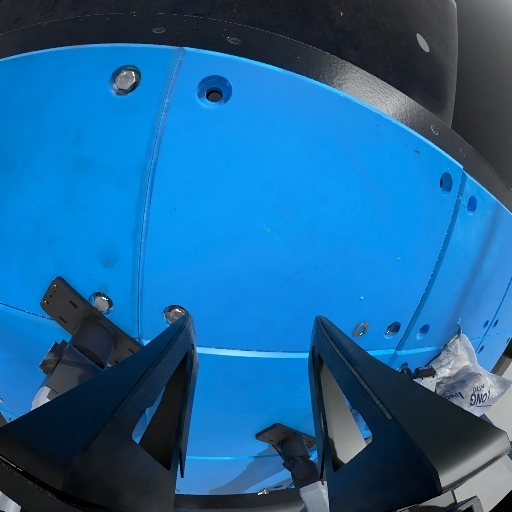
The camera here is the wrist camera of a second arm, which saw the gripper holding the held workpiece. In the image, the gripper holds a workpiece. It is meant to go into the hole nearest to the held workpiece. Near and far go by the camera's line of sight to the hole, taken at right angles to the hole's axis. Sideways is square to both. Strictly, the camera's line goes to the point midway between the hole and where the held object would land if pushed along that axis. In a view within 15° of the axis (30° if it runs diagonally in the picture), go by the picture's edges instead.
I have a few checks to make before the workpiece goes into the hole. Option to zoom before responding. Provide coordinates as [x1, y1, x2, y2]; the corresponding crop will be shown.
[360, 320, 460, 420]
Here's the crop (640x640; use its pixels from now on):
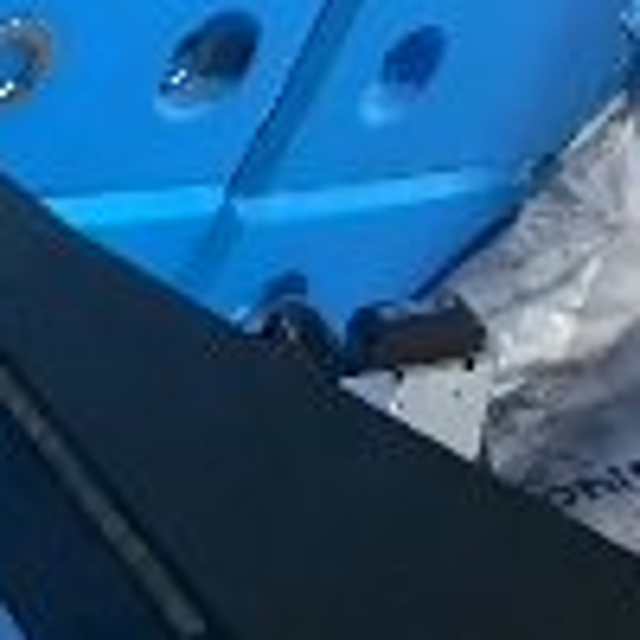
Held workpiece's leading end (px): [268, 317]
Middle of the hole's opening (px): [267, 311]
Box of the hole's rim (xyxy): [225, 271, 308, 350]
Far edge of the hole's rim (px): [281, 328]
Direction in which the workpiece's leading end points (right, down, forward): [0.02, -0.56, 0.83]

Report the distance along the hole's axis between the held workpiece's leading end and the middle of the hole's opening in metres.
Hard to tell from this far: probably 0.000 to 0.046 m. A closer look would settle it.
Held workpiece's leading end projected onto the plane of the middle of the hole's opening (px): [261, 309]

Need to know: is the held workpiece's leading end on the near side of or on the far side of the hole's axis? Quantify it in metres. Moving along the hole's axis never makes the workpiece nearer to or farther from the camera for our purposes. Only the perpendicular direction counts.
Unclear from this view: somewhere between 0.022 m to the near side and 0.003 m to the far side. A closer look or another angle would help.

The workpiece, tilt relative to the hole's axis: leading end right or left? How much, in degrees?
18° right

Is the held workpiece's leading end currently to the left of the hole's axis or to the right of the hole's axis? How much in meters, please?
Can't tell exactly from this view: probably between 0.004 m left and 0.007 m right. A closer look or another angle would help.
